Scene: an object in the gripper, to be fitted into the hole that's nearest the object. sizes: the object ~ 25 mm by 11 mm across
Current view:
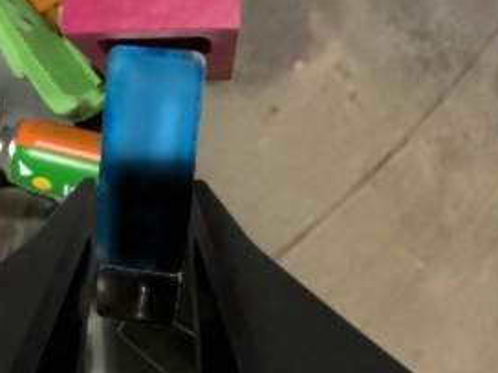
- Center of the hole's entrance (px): (155, 47)
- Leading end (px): (158, 48)
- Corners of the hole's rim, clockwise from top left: (92, 39), (211, 36), (212, 54), (108, 56)
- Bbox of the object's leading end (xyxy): [108, 43, 205, 54]
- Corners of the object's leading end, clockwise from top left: (108, 43), (205, 51), (205, 54), (117, 47)
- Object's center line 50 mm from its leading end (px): (141, 233)
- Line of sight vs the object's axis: 86°
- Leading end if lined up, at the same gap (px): (155, 52)
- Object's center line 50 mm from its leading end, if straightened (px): (154, 245)
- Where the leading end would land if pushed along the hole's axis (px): (158, 43)
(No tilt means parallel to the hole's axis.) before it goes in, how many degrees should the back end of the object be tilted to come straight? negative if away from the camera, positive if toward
+13°
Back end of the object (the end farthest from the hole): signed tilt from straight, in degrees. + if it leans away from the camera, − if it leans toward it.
13°
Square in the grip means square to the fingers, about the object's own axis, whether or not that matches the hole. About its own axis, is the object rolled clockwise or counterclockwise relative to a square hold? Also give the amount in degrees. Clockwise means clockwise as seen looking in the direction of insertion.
Counterclockwise, 8°
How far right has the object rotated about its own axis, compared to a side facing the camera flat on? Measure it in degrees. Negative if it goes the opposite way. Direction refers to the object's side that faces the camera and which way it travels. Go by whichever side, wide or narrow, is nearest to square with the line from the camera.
-7
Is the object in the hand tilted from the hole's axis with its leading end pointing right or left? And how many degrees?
Right, 4°
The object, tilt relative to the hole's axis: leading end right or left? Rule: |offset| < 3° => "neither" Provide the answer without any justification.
Right
